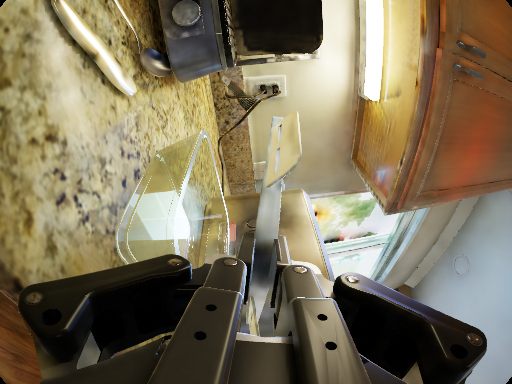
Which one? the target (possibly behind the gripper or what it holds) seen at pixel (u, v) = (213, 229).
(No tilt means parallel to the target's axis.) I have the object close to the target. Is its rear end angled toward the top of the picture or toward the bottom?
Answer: Bottom
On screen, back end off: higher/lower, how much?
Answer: Lower, 13°
